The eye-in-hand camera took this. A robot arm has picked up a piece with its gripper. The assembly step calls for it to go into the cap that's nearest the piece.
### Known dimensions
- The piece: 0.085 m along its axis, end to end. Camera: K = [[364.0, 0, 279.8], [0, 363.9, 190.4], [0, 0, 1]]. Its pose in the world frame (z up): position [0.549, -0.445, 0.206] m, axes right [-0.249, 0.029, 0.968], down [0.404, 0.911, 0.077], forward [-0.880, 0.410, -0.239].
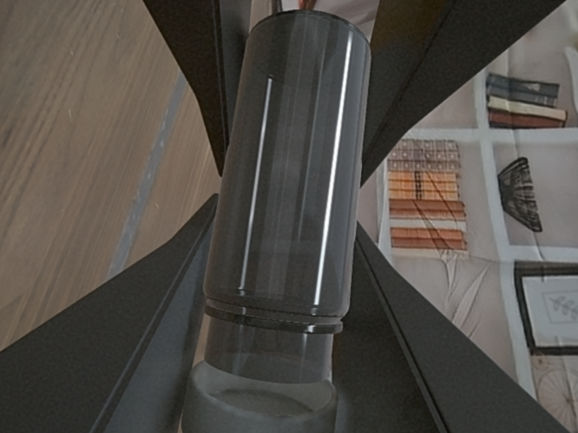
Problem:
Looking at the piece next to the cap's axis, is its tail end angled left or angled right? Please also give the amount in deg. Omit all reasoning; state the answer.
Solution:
1 deg left
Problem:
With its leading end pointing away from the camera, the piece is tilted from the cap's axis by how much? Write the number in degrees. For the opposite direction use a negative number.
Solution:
-7
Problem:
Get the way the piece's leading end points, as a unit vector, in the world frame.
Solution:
[0.62, 0.78, 0.00]
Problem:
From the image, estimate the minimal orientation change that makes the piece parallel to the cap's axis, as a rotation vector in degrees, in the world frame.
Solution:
[-2, 1, 6]
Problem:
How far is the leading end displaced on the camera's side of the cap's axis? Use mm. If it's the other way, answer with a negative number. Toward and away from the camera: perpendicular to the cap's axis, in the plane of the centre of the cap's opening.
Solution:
0.1
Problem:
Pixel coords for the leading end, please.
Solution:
(266, 363)
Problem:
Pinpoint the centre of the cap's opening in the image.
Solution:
(264, 379)
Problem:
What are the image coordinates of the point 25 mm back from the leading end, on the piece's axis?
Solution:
(280, 258)
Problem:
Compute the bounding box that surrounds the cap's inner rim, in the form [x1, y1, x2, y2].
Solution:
[196, 354, 330, 414]
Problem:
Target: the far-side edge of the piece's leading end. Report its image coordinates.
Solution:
(268, 350)
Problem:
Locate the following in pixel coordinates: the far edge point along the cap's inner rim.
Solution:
(267, 356)
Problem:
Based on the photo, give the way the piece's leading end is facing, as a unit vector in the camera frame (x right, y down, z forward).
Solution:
[-0.13, 0.97, -0.22]
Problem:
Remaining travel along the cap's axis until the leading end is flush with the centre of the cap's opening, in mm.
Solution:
3.7 mm
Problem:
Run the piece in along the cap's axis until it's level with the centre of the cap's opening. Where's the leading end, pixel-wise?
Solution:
(264, 379)
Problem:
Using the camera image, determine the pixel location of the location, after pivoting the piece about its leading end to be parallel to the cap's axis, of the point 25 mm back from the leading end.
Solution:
(281, 259)
